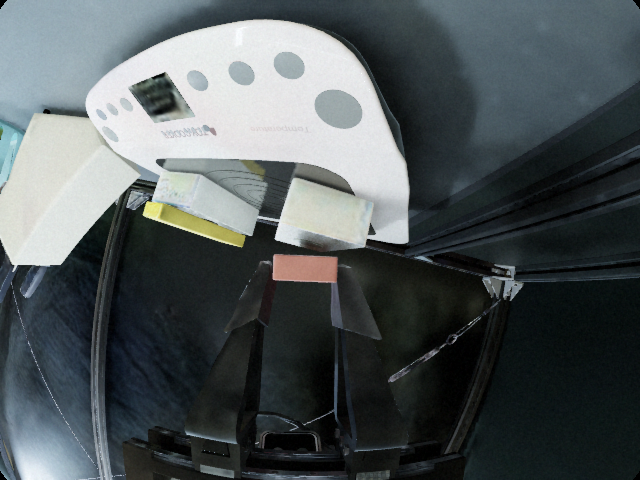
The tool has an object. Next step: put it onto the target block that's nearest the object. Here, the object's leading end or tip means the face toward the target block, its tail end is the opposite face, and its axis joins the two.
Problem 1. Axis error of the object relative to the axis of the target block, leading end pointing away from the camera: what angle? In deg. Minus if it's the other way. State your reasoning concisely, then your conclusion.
If it were straight, the object would be seen about 86° from end-on
It's seen about 90° from end-on
Its tail end leans 90 - 86 = 4° further from the camera, so its leading end points nearer to the camera
Answer: -4

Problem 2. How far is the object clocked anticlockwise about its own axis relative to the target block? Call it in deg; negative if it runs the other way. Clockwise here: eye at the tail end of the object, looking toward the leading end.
9

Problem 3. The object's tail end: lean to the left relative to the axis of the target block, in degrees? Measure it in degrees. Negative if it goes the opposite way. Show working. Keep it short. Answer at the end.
Leading end at [305, 254]
10 mm back along its center line: [305, 274]
If it were straight, that would be at [301, 273]
The difference has a component of 3.9 px to the right
At about 1.93 px/mm, that's 3.9 / 1.93 = 2.0 mm
Its tail end leans asin(2.0 / 10) = 12° that way, so its leading end points to the left
Answer: -12
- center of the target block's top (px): [308, 244]
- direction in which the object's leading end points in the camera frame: [0.04, -1.00, 0.06]
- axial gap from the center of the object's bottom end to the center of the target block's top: 6.0 mm
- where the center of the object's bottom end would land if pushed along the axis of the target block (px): [308, 243]
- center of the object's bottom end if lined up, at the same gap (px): [305, 255]
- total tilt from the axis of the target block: 12°
